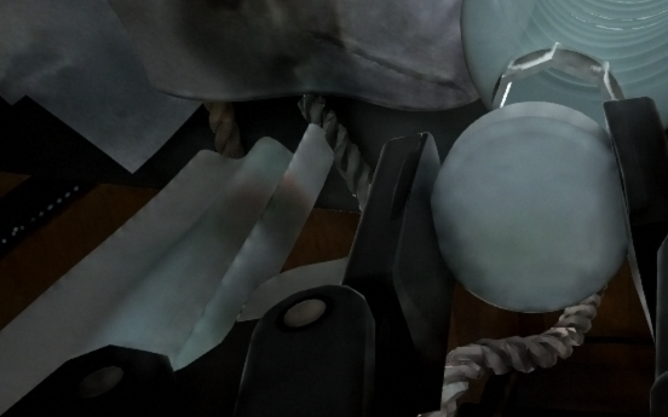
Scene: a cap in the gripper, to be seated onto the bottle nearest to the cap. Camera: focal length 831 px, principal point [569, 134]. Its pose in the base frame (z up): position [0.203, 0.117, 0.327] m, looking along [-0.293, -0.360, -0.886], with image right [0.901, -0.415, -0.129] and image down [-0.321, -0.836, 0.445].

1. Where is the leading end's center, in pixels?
[535, 194]

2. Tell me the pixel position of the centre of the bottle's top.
[554, 125]

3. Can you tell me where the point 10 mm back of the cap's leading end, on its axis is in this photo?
[533, 216]

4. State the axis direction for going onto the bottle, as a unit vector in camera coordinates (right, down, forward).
[0.13, -0.45, 0.89]

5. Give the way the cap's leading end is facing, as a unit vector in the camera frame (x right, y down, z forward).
[0.00, -0.24, 0.97]

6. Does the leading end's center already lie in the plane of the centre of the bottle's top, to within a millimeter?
No

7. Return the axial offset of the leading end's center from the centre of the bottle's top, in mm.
21 mm

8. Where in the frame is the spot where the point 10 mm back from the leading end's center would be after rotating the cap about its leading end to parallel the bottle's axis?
[524, 229]

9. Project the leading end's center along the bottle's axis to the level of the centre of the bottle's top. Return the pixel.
[555, 133]

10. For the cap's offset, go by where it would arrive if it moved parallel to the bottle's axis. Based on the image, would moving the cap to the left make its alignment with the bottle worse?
No

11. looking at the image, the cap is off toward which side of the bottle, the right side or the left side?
the right side

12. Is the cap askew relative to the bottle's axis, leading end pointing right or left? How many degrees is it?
Left, 3°

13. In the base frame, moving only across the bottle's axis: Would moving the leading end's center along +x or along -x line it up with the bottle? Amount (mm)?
+x, 1 mm

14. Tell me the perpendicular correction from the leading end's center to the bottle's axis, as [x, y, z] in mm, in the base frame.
[0.6, 1.6, 0.0]

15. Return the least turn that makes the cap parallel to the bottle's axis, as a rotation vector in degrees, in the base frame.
[8, -12, 0]

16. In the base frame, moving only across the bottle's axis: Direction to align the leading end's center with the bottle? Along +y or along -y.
+y

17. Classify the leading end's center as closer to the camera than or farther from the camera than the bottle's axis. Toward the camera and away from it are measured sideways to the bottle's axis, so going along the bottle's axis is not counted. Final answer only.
Farther

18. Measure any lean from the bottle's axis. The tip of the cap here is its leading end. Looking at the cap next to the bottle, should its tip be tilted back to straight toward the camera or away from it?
Its tip should be tilted back toward the camera.

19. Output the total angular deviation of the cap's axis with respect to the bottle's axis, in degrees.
15°
